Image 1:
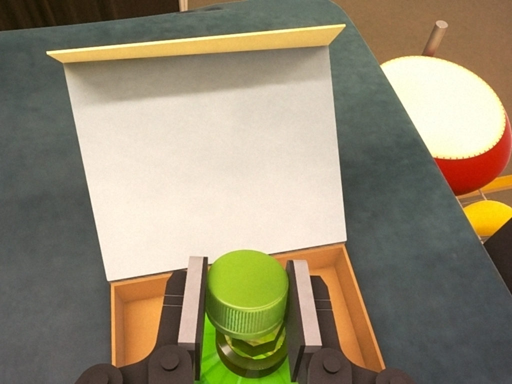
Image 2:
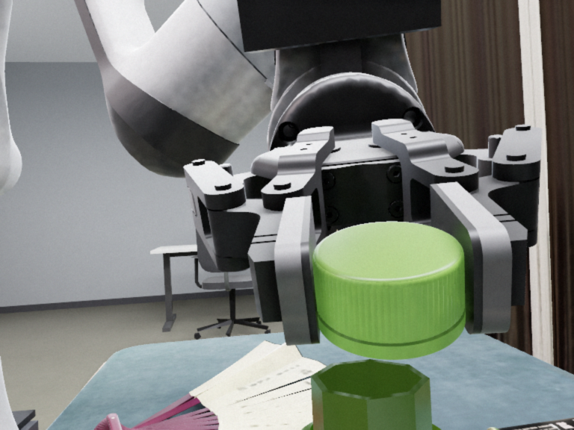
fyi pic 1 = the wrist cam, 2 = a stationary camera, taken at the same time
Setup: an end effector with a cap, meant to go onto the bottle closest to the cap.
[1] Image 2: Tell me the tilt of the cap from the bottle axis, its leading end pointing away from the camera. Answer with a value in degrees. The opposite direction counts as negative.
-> 20

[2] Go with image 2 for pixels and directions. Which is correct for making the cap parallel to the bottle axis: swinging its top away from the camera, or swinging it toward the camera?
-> Away
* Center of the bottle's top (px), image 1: x=256, y=318
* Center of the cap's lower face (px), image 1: x=245, y=305
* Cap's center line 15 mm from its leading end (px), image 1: x=247, y=278
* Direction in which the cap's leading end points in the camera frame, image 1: [-0.08, 0.80, 0.60]
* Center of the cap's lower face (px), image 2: x=388, y=314
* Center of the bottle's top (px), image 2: x=368, y=376
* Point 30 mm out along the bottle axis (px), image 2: x=361, y=236
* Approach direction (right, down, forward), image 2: [0.05, 1.00, -0.01]
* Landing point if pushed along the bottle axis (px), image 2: x=391, y=377
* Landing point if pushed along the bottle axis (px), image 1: x=244, y=316
